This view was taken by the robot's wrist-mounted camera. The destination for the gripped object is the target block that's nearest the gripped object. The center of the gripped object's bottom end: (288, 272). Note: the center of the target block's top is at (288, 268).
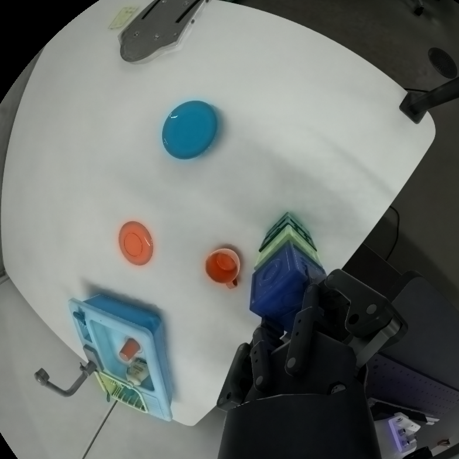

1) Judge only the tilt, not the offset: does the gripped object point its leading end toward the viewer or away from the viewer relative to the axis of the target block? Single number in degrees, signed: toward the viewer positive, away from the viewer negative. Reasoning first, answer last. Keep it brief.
Leading end at (288, 272)
50 mm back along its center line: (294, 304)
If it were straight, that would be at (288, 296)
The difference has a component of 9.1 px away from the viewer
At about 1.04 px/mm, that's 9.1 / 1.04 = 8.8 mm
Its rear end leans asin(8.8 / 50) = 10° that way, so its leading end points toward the viewer
=> 10
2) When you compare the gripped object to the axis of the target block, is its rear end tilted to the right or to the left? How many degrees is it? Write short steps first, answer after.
Leading end at (288, 272)
50 mm back along its center line: (294, 304)
If it were straight, that would be at (288, 296)
The difference has a component of 5.6 px to the right
At about 1.21 px/mm, that's 5.6 / 1.21 = 4.6 mm
Its rear end leans asin(4.6 / 50) = 5° that way, so its leading end points to the left
=> Right, 5°
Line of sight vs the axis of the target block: 22°
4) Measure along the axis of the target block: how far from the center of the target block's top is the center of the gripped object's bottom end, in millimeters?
Hard to tell at this size: about 0 to 23 mm. A closer look would help.
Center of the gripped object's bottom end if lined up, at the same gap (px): (288, 272)
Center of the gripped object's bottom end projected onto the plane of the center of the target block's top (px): (288, 268)
